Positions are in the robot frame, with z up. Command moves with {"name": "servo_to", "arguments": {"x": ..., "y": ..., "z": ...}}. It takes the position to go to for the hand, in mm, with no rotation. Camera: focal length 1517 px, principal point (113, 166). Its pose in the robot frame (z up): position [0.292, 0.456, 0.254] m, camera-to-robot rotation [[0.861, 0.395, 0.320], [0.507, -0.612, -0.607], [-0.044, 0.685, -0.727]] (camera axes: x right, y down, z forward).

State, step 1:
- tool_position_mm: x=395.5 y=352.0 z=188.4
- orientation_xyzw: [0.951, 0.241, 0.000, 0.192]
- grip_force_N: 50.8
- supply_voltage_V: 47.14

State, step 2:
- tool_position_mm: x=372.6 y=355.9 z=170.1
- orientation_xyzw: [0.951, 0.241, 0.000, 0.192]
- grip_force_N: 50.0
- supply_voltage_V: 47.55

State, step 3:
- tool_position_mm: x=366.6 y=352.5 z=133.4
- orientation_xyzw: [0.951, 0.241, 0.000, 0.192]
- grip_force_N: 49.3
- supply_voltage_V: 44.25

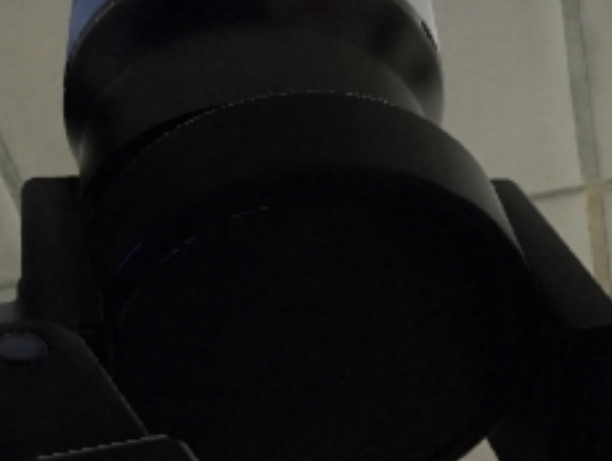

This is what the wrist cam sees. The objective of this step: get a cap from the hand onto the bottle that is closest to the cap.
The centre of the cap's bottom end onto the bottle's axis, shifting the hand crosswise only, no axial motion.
{"name": "servo_to", "arguments": {"x": 365.0, "y": 348.9, "z": 133.4}}
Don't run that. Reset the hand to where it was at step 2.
{"name": "servo_to", "arguments": {"x": 372.6, "y": 355.9, "z": 170.1}}
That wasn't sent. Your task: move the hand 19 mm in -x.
{"name": "servo_to", "arguments": {"x": 347.6, "y": 352.5, "z": 133.4}}
